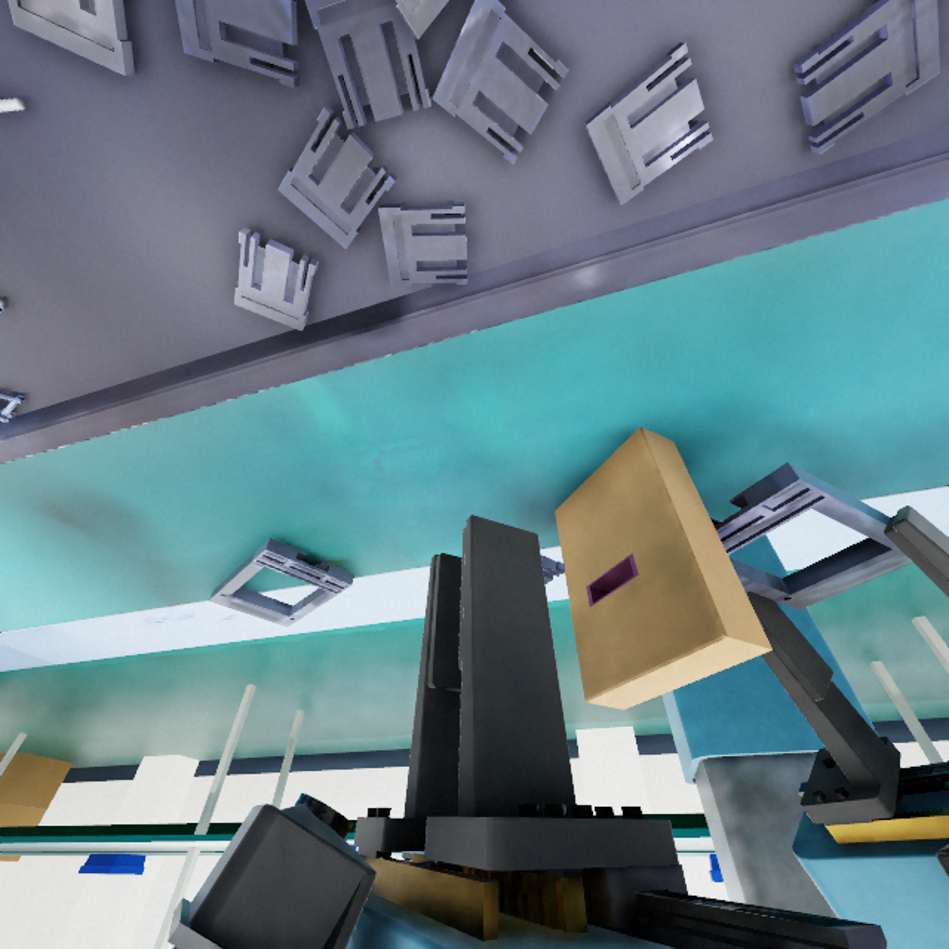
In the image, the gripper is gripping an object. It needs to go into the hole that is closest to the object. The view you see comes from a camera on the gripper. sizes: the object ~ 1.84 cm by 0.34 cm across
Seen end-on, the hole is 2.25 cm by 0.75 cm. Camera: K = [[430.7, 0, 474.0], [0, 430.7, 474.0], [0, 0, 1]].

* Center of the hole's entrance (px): [610, 581]
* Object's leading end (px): [548, 578]
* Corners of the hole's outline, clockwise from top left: [589, 586], [628, 557], [634, 575], [593, 603]
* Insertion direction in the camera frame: [0.89, 0.32, 0.32]
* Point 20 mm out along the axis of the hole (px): [565, 567]
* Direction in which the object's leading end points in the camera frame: [0.87, 0.42, 0.25]
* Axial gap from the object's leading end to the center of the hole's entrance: 26.9 mm
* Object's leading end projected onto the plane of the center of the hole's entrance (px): [610, 596]
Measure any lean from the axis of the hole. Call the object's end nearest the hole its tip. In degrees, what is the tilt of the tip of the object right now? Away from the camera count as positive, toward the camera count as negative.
-3°
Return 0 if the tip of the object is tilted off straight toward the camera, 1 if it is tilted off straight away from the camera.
0
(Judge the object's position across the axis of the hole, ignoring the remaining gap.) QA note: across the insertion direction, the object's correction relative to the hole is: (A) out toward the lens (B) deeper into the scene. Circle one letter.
B
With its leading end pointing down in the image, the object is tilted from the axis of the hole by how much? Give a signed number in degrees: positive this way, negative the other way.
6
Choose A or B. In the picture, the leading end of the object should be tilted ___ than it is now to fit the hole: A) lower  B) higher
B
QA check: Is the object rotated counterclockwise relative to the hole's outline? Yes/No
No
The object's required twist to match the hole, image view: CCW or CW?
CCW
